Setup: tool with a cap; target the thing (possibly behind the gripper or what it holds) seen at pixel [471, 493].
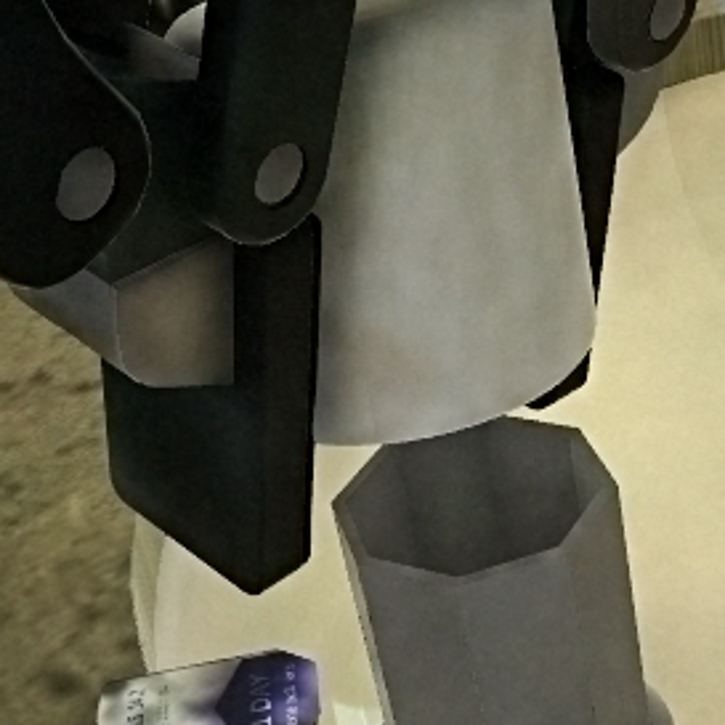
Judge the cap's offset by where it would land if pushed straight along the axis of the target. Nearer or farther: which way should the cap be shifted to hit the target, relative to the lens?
Farther
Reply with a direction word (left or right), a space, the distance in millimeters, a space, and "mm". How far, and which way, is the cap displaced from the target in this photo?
left 3 mm
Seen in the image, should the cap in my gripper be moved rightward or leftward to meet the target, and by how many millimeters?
Rightward, 3 mm
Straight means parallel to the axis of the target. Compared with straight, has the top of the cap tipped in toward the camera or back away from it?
It has tipped 8 degrees back away from the camera.
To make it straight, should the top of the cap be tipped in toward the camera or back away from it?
It should be tipped 8 degrees in toward the camera.
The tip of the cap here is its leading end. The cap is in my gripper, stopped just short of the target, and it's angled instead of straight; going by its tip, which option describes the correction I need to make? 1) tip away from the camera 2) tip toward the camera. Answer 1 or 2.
1
